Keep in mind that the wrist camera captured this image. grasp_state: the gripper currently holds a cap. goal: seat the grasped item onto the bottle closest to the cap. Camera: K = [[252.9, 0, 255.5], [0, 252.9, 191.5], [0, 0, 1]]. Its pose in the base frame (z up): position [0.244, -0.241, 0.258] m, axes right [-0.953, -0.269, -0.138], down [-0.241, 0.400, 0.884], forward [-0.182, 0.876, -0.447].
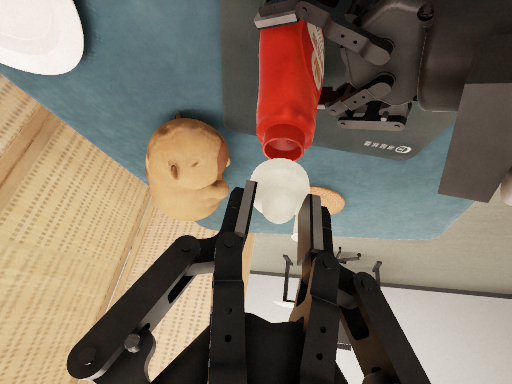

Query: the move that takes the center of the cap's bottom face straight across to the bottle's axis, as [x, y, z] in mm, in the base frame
[0.1, 0.0, 0.0]

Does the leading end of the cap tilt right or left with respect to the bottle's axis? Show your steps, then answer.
Leading end at (279, 183)
30 mm back along its center line: (278, 212)
If it were straight, that would be at (274, 226)
The difference has a component of 2.4 px right
At about 1.71 px/mm, that's 2.4 / 1.71 = 1.4 mm
Its back end leans asin(1.4 / 30) = 3° that way, so its leading end points left
So: left

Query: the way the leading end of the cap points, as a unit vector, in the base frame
[-0.09, 0.46, -0.88]

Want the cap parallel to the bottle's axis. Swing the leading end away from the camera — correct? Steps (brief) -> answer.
If it were straight, the cap would be seen about 61° from end-on
It's seen about 33° from end-on
Its back end leans 61 - 33 = 28° towards the camera, so its leading end points away from the camera
So: no

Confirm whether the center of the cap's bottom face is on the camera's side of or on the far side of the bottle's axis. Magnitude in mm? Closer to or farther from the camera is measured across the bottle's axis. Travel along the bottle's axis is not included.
0.0 mm

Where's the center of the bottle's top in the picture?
(282, 151)

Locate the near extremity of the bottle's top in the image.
(284, 137)

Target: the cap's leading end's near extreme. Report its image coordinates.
(281, 157)

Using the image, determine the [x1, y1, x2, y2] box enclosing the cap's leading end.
[250, 157, 309, 206]

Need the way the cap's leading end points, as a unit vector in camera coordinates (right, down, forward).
[0.09, -0.57, 0.81]

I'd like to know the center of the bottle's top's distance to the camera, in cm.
18.3 cm

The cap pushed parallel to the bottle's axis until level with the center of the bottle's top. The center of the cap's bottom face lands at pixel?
(282, 151)

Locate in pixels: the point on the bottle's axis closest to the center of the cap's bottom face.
(279, 183)
